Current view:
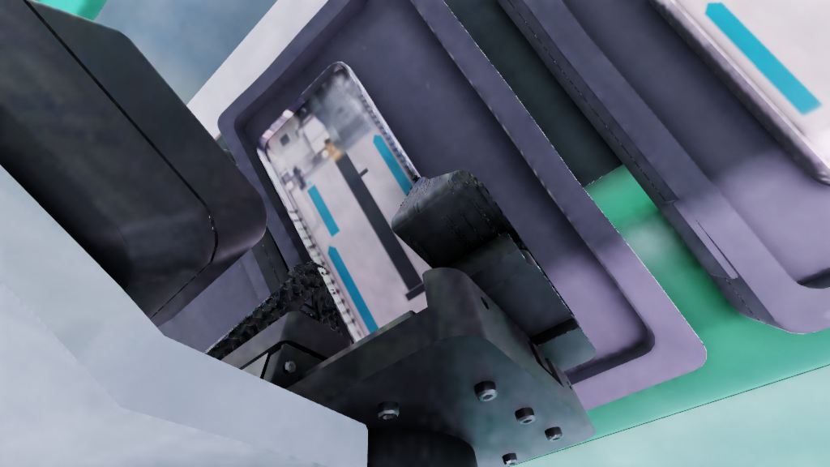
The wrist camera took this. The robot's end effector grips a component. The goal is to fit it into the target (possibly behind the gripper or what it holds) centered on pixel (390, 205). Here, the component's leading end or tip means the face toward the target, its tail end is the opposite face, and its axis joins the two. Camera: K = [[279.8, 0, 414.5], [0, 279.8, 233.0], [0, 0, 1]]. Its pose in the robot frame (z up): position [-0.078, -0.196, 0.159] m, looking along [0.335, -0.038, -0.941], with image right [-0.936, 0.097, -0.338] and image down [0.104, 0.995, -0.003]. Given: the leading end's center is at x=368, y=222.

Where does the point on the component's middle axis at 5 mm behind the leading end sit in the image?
x=364, y=222
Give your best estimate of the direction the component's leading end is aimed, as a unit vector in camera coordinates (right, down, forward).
[0.35, 0.00, 0.94]
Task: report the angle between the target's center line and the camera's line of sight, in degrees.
25.5 degrees
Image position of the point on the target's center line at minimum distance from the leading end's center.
x=388, y=204
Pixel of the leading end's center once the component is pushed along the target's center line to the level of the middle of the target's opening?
x=370, y=223
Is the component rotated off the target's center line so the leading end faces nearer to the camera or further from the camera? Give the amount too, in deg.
Nearer, 0.6 degrees
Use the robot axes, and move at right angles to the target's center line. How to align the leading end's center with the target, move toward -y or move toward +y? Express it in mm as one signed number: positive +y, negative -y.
-8.2
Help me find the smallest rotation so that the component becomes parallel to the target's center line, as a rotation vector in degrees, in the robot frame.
[0, -1, 0]
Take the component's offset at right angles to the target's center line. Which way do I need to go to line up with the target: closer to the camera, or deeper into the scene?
Closer to the camera.
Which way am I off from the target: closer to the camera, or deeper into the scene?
Deeper into the scene.
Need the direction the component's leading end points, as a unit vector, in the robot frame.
[-0.01, 0.00, -1.00]
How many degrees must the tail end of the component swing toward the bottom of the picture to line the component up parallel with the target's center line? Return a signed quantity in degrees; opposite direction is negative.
-0.3
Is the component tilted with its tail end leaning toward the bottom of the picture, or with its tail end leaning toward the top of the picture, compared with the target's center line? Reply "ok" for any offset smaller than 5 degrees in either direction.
ok
